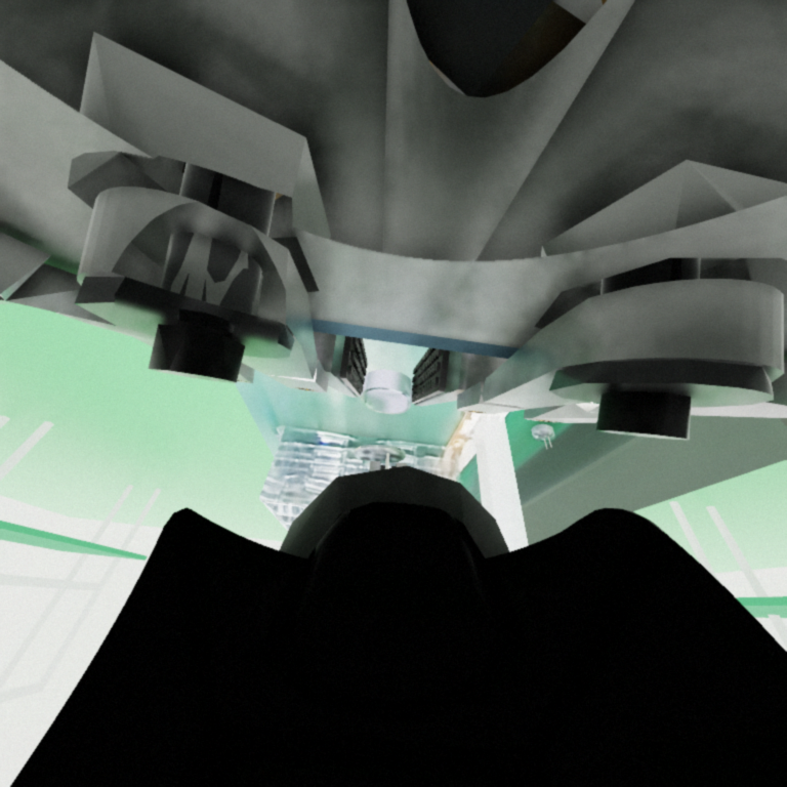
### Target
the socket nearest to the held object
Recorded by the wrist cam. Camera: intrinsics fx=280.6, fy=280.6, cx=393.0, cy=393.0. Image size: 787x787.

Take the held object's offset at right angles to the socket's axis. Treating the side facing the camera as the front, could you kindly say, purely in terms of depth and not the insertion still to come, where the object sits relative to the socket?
Behind it

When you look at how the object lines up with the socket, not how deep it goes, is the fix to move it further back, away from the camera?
No
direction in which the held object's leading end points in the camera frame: [0.03, -0.83, 0.55]
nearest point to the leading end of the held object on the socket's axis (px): (379, 451)

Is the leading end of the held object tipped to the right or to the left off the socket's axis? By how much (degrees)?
left, 3.7°

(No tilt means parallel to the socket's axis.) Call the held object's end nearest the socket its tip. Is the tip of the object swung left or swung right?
It's swung left.

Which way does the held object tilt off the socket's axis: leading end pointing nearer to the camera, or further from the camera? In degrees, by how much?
nearer, 3.8°

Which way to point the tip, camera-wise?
Away from the camera.
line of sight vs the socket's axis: 54.2°
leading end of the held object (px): (380, 453)
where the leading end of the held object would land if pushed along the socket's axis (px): (386, 403)
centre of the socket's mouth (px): (386, 401)
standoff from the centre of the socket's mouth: 29 mm
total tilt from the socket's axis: 5.3°
